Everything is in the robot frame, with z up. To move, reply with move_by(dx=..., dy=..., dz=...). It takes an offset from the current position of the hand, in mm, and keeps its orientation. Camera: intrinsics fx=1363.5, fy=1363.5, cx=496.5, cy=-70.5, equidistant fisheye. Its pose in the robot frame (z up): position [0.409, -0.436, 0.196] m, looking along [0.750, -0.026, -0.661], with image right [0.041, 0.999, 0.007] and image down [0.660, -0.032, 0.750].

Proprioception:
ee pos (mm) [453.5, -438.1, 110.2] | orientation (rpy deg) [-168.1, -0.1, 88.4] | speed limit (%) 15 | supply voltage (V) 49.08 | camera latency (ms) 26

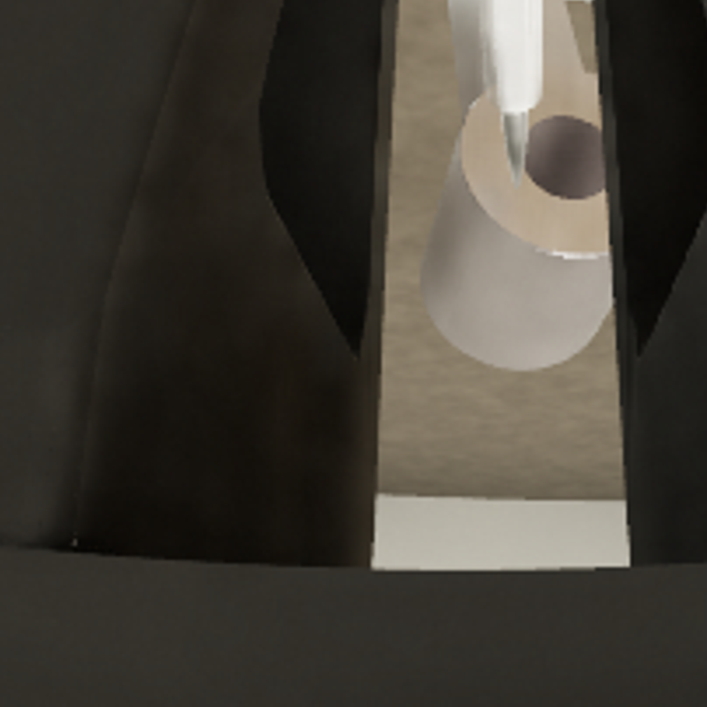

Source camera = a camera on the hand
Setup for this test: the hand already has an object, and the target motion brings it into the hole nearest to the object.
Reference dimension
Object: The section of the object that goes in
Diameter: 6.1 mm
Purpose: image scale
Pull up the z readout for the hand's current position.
110.2 mm
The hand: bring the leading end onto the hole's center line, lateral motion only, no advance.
move_by(dx=1.6, dy=7.3, dz=-5.7)
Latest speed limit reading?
15%
